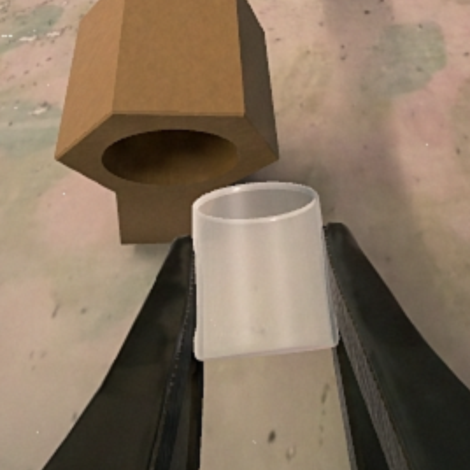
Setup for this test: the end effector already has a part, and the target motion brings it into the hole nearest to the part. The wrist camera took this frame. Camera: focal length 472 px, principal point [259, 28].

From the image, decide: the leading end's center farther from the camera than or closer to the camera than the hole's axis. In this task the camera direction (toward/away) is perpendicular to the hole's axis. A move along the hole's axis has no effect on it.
closer

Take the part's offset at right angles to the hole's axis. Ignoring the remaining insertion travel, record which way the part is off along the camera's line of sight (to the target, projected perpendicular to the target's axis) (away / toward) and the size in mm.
Toward, 7 mm

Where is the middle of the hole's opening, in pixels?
[172, 160]

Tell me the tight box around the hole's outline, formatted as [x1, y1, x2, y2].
[101, 129, 240, 185]

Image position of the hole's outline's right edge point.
[240, 156]

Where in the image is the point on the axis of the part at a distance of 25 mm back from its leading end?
[267, 350]

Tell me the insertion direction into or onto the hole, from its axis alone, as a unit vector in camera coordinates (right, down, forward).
[-0.09, -0.78, 0.61]

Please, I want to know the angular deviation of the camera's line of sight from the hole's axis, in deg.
67°

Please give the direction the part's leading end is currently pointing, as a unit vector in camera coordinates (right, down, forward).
[-0.08, -0.81, 0.59]

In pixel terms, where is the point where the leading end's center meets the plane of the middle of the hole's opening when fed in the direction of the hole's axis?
[250, 142]

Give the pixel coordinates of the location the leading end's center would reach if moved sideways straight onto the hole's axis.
[171, 219]

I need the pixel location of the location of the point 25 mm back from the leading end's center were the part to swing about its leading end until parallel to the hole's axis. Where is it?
[268, 350]
